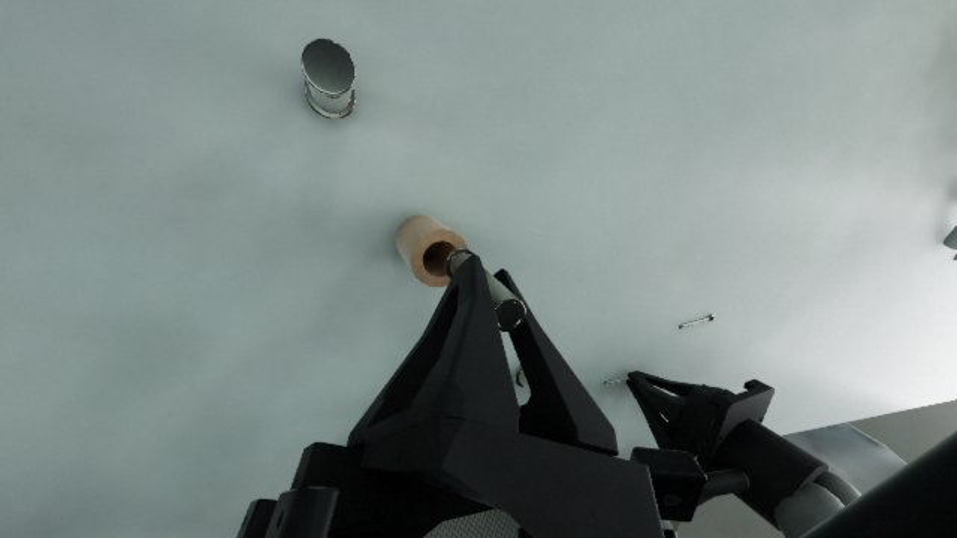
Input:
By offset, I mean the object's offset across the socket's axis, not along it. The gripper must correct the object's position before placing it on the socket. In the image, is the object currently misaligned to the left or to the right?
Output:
To the right

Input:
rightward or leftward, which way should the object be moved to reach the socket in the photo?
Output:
leftward

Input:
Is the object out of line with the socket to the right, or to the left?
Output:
right

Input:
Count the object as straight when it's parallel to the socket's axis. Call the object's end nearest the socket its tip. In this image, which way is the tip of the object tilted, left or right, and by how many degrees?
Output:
Right, 3.6 degrees

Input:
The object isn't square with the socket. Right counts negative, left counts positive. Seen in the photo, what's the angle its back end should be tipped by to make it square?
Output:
-3.6°

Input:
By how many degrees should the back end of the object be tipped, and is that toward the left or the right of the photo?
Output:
3.6°, toward the right.
